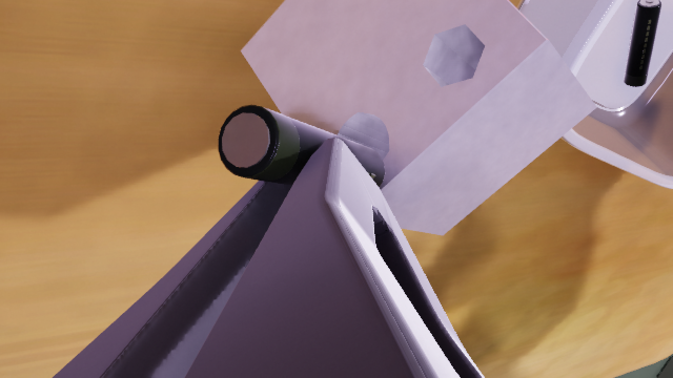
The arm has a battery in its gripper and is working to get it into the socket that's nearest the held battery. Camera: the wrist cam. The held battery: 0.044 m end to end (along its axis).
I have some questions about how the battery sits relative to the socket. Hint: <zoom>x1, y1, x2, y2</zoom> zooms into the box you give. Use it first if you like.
<zoom>220, 70, 500, 350</zoom>
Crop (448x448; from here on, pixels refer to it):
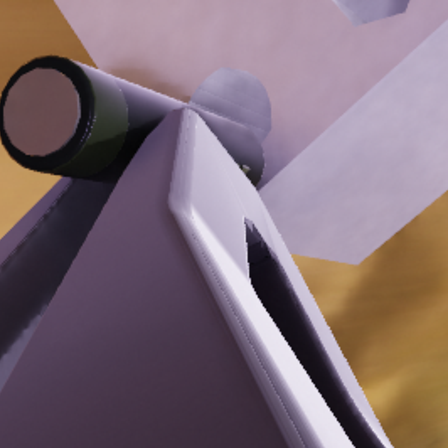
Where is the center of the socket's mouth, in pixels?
(227, 116)
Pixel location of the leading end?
(231, 164)
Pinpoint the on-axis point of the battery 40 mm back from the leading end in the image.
(63, 118)
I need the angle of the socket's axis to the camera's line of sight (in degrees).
32 deg
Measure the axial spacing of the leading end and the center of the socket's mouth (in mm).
1.6 mm
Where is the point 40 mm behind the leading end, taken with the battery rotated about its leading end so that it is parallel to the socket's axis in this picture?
(19, 97)
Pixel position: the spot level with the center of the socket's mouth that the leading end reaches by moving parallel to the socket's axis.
(237, 165)
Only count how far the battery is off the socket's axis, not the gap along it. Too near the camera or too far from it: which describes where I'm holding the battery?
Too near the camera.
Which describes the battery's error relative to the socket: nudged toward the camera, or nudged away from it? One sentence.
It's nudged toward the camera.
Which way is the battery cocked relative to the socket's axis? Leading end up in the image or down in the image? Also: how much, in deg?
0 deg
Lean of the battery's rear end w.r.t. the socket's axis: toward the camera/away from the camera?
Toward
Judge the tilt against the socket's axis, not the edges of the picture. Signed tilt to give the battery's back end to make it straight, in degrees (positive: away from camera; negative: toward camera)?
+8°
